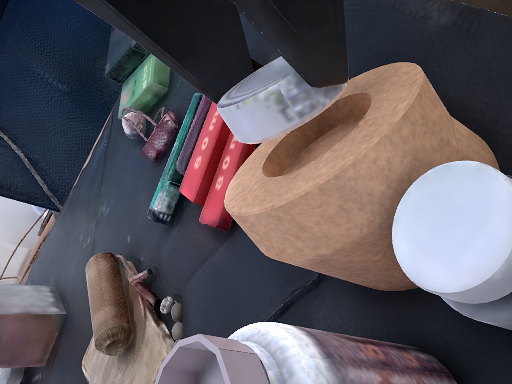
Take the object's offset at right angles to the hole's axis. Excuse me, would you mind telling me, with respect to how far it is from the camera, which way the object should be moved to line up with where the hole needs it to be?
Nearer the camera
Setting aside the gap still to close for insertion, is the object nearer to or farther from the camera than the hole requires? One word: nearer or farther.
farther
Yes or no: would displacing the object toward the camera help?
Yes
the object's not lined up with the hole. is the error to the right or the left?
to the left
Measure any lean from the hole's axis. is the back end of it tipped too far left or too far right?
right
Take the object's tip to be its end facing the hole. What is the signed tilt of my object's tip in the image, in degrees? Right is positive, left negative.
-7°
